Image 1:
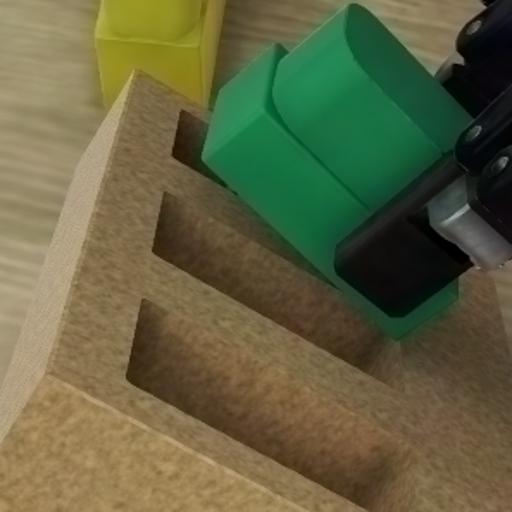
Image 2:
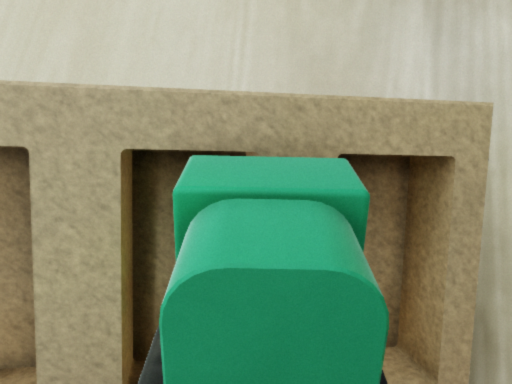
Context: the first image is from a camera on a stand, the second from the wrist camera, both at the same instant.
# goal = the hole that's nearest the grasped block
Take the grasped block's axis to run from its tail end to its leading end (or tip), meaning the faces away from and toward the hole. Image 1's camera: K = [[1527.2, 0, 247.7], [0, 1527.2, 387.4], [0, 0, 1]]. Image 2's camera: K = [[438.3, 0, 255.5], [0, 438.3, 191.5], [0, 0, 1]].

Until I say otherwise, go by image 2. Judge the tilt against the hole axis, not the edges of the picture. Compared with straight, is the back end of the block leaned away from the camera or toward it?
Away from the camera

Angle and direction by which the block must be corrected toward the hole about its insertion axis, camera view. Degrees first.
2° clockwise

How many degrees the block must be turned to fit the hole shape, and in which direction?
2° clockwise

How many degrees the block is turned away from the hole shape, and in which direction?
2° counterclockwise

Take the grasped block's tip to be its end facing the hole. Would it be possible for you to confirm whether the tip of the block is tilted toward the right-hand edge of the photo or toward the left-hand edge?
It is tilted toward the right-hand edge.

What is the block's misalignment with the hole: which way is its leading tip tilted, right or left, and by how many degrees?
Right, 13 degrees

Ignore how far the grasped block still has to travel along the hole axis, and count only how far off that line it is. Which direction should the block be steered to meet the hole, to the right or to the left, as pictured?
It should be steered to the left.
